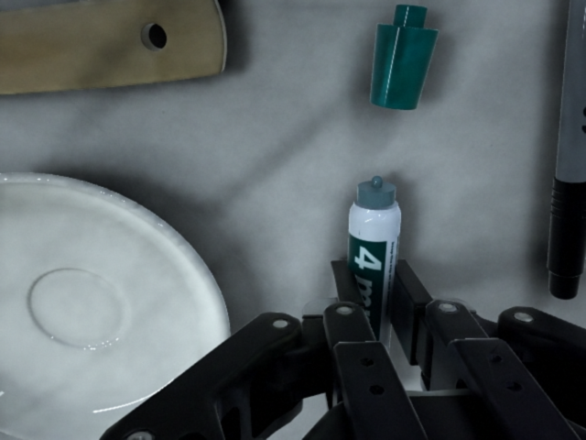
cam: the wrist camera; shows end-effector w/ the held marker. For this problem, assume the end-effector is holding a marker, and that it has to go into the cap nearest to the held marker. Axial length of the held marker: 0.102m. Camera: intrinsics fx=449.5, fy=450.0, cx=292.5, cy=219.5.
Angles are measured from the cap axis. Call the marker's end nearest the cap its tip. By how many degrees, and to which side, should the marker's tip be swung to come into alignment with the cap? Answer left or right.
7 degrees, right
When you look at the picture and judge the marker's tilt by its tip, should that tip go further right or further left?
The tip should go further right.
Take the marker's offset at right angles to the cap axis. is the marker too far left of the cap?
yes
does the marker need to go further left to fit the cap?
no
